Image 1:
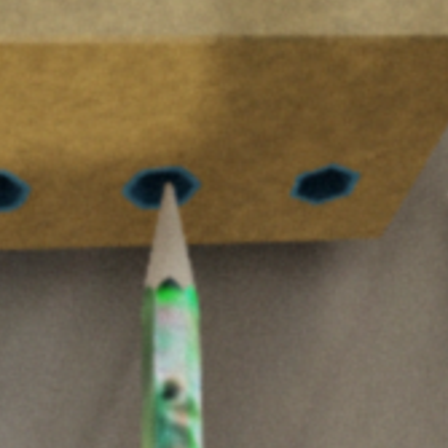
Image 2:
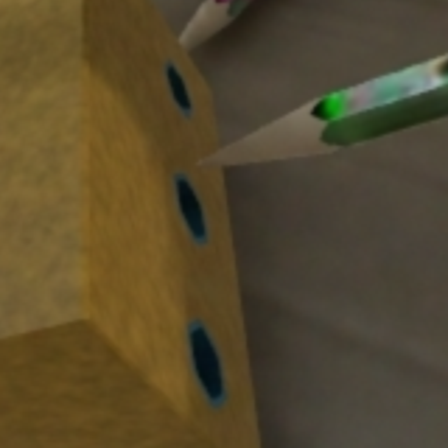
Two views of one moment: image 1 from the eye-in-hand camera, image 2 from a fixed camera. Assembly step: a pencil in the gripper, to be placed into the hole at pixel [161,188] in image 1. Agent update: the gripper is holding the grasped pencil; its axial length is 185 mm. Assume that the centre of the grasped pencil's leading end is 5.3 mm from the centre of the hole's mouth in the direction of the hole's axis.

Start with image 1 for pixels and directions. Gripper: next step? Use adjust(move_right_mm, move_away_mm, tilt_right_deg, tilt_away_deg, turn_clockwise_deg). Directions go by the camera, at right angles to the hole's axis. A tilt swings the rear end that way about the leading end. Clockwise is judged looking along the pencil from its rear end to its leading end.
adjust(-1.0, 9.2, 5, 9, 0)
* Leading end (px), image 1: [168, 185]
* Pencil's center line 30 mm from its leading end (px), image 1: [170, 370]
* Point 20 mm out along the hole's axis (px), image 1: [175, 310]
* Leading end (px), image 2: [198, 165]
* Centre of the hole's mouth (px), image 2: [191, 208]
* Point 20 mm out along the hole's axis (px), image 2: [327, 169]
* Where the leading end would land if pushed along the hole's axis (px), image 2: [164, 176]
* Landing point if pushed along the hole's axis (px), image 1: [164, 152]
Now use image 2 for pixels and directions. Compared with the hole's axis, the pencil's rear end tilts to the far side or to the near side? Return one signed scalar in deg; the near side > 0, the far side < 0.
10
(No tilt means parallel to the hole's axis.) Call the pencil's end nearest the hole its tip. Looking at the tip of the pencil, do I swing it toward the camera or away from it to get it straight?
Toward
